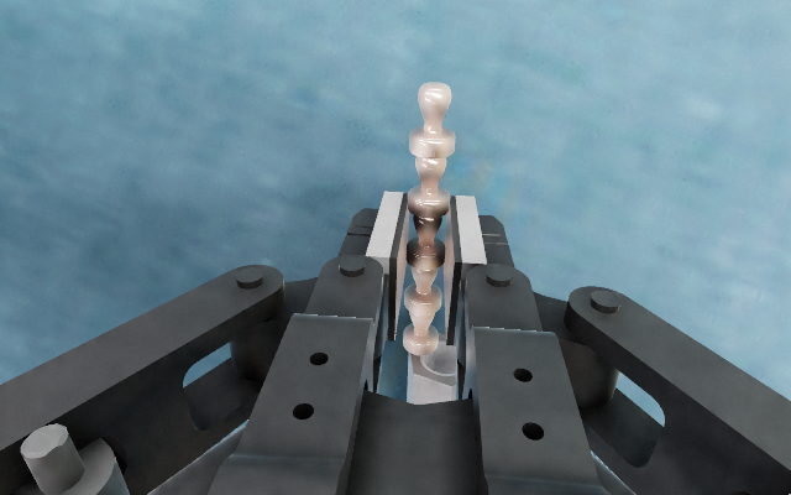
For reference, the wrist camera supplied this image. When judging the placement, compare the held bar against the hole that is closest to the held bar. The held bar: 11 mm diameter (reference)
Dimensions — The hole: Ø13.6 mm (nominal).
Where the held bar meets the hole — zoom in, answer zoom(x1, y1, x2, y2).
zoom(360, 230, 560, 430)
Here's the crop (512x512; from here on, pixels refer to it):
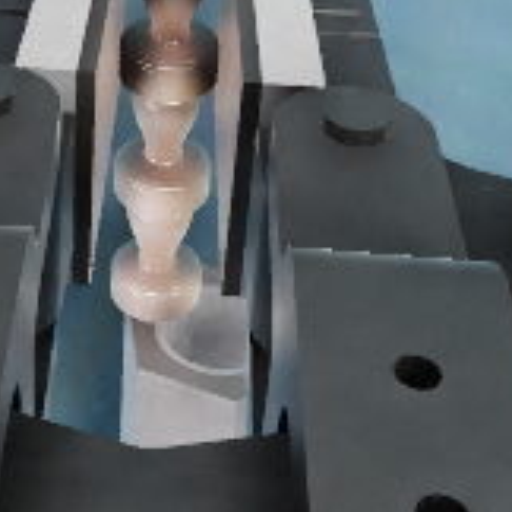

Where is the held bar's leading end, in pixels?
[155, 292]

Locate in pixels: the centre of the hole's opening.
[218, 328]

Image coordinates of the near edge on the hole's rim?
[216, 369]

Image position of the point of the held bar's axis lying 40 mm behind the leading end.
[171, 13]

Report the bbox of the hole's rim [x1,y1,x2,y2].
[161, 289, 274, 369]

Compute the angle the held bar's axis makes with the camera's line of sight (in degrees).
46°

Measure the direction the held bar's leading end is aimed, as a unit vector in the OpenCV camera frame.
[-0.02, 0.84, 0.54]

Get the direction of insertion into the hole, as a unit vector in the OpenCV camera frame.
[-0.02, 0.86, 0.50]

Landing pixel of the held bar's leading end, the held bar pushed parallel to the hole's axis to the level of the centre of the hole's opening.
[154, 299]

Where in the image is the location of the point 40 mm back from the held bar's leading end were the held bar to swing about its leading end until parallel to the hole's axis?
[170, 4]

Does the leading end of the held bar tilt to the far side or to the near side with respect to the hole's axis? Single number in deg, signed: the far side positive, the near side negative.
3

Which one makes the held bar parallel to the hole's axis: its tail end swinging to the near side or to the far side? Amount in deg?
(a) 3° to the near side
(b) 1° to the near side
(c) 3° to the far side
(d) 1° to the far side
c

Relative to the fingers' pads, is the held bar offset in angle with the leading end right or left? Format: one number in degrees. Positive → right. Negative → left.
0

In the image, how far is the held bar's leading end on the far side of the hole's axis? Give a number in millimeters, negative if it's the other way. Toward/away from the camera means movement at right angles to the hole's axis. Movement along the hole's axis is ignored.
4.0
